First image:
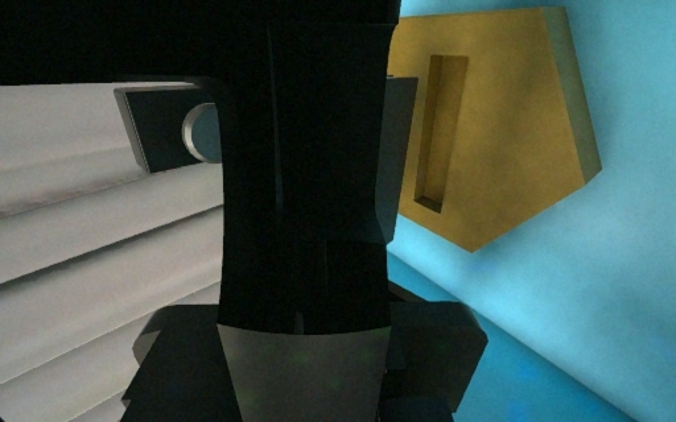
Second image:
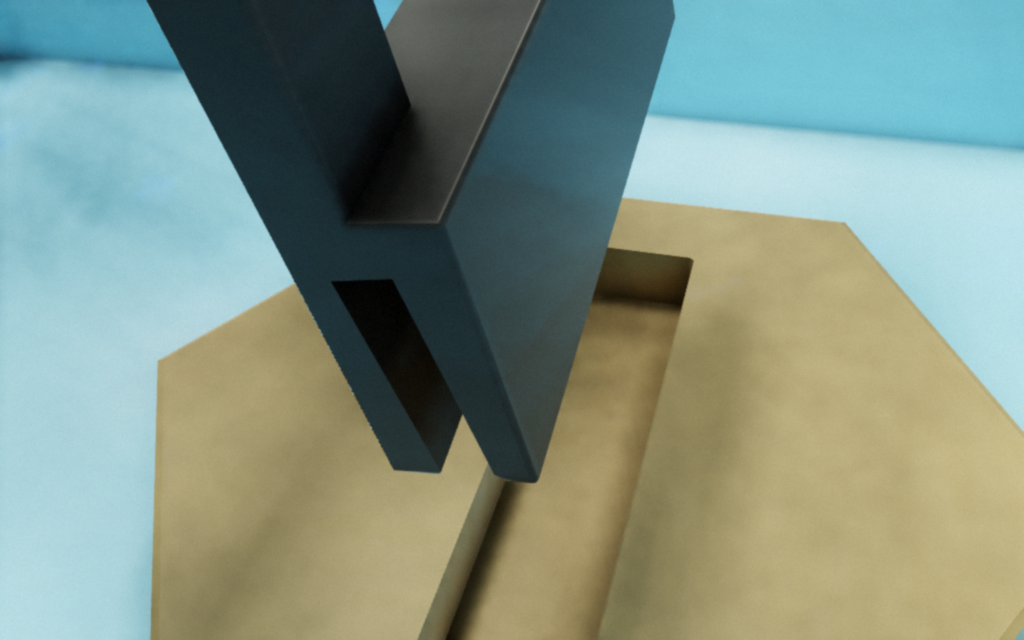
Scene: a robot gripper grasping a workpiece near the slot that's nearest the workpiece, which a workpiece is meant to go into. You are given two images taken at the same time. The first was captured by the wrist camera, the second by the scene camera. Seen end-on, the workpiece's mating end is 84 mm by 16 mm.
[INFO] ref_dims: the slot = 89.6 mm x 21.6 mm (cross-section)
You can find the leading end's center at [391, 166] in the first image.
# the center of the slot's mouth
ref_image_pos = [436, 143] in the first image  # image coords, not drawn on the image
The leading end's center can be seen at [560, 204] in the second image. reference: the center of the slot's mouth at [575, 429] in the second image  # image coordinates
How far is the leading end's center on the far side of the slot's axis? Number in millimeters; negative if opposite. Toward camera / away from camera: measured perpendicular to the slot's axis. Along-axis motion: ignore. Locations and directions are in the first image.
-0.4
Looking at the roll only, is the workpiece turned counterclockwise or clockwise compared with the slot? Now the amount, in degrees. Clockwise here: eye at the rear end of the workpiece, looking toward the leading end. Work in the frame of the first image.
0 degrees
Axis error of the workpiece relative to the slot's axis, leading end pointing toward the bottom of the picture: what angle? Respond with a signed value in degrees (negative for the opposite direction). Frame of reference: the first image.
1
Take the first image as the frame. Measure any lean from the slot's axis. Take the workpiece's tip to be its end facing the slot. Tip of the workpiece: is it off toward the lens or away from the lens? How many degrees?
Away from the lens, 11°
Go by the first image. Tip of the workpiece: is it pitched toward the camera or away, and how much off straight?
Away, 11°
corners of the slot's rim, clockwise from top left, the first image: [430, 54], [469, 56], [440, 214], [413, 201]
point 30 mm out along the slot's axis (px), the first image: [401, 157]
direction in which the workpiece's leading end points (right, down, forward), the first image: [0.69, -0.33, 0.65]
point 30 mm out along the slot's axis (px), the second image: [570, 272]
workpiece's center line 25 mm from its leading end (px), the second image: [514, 28]
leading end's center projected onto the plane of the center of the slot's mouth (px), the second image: [567, 420]
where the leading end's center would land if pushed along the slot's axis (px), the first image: [438, 146]
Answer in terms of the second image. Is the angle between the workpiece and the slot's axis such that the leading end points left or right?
right
